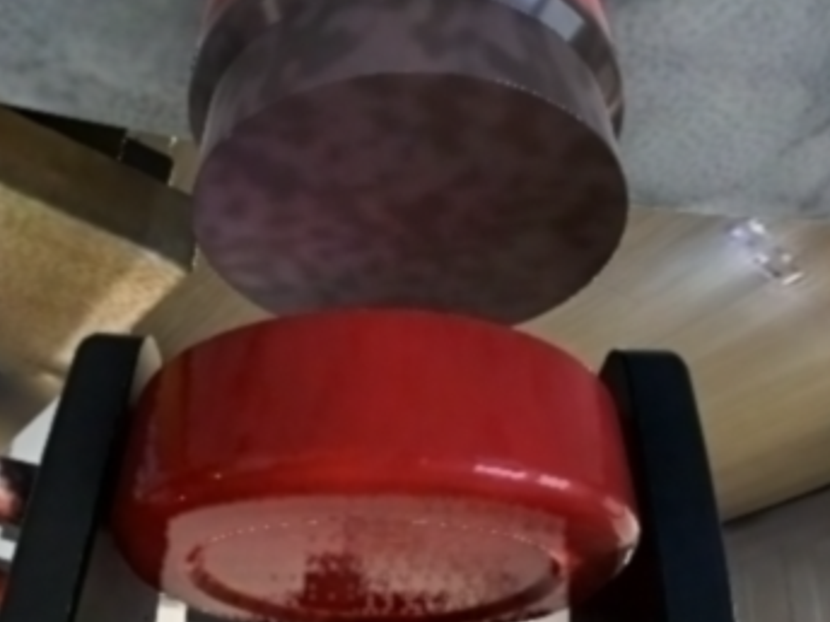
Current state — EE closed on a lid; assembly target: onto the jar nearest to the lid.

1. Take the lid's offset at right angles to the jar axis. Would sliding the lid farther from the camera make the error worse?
Yes
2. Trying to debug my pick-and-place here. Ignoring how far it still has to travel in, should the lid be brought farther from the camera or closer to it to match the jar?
Closer
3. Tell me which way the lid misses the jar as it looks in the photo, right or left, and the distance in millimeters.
Left, 3.0 millimeters
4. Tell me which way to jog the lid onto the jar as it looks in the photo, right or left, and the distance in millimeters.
Right, 3.0 millimeters
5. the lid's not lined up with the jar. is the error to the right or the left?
to the left
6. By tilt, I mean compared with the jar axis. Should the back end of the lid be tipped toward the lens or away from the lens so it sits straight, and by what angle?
Away from the lens, 7°
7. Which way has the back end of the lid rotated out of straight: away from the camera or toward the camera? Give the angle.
Toward the camera, 7°
